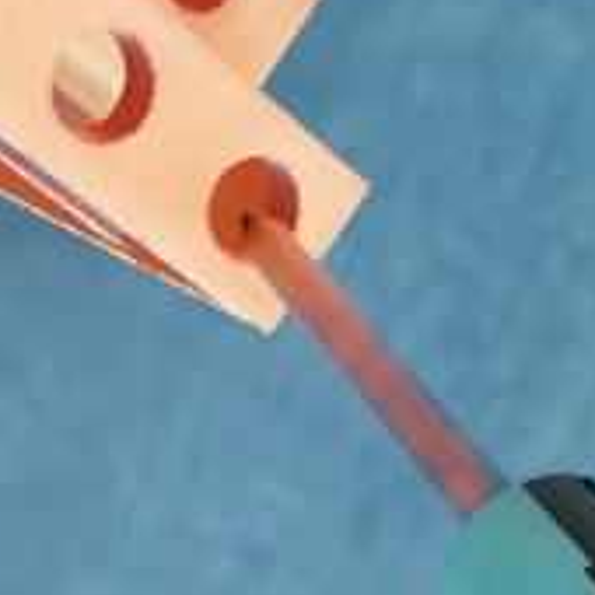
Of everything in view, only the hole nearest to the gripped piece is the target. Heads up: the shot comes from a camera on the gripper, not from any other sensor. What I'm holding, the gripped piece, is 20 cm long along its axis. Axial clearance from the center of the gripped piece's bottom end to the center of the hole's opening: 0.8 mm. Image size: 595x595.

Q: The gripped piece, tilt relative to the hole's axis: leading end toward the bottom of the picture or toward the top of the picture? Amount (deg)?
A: up, 10 degrees
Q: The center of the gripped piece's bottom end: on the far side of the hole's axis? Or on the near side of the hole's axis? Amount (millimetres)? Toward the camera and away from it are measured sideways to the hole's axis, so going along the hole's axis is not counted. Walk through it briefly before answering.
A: Leading end at (248, 220), hole at (255, 209)
Gap along the axis ≈ 0.8 mm
Pushed straight in, it lands at (244, 219)
Its miss has a component of 6.3 px to the near side
Scale that way ≈ 7.14 px/mm
Offset = 6.3 / 7.14 = 0.9 mm
So: near side, 0.9 mm
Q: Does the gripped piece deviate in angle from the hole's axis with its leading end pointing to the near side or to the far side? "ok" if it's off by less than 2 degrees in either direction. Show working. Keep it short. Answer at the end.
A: Leading end at (248, 220)
50 mm back along its center line: (376, 374)
If it were straight, that would be at (492, 328)
The difference has a component of 77.4 px to the near side
At about 7.9 px/mm, that's 77.4 / 7.9 = 9.8 mm
Its back end leans asin(9.8 / 50) = 11° that way, so its leading end points to the far side
So: far side
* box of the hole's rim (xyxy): [210, 157, 299, 260]
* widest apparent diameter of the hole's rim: 104 px
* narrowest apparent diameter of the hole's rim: 88 px
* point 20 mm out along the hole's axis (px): (343, 247)
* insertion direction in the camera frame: [-0.54, -0.35, 0.76]
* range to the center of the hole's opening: 24.1 cm
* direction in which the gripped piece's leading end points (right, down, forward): [-0.31, -0.45, 0.84]
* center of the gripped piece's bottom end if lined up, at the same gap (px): (258, 211)
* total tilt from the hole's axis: 15 degrees
